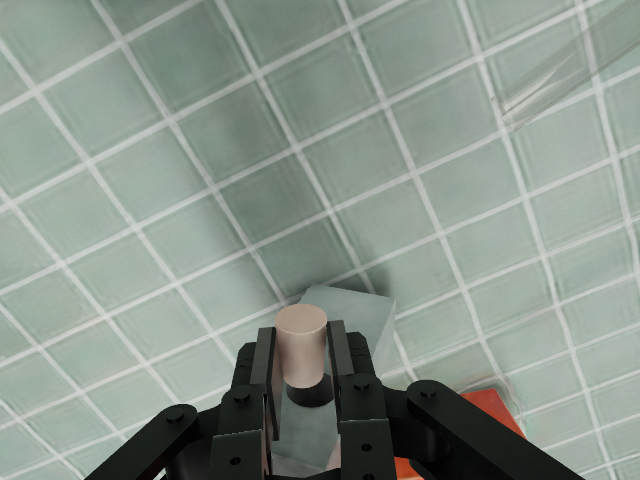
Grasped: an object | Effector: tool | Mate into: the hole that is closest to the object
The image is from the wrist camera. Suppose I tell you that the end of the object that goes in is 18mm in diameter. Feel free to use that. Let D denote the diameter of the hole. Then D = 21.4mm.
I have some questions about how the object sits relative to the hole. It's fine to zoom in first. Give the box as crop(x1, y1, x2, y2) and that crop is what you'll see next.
crop(200, 290, 370, 460)
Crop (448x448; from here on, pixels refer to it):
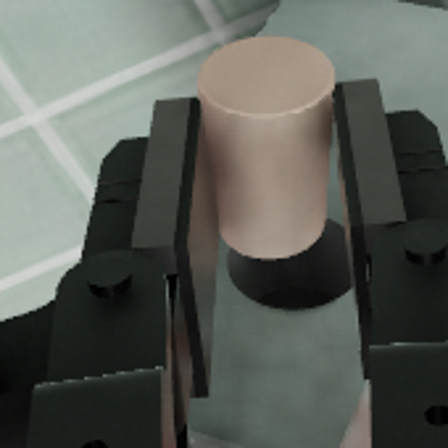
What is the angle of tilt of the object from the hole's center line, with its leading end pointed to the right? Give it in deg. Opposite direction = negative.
0
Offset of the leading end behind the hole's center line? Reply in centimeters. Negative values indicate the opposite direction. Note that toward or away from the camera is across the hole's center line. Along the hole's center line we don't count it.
-0.71
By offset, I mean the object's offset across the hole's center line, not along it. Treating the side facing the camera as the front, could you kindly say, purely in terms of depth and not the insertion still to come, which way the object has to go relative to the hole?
Toward the back
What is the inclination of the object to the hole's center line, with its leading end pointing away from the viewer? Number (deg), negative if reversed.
1
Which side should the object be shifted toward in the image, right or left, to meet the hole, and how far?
Right, 3.4 mm
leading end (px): [271, 222]
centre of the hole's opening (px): [294, 259]
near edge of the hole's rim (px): [296, 310]
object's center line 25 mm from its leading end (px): [266, 85]
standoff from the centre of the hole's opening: 1.39 cm
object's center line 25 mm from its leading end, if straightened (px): [267, 83]
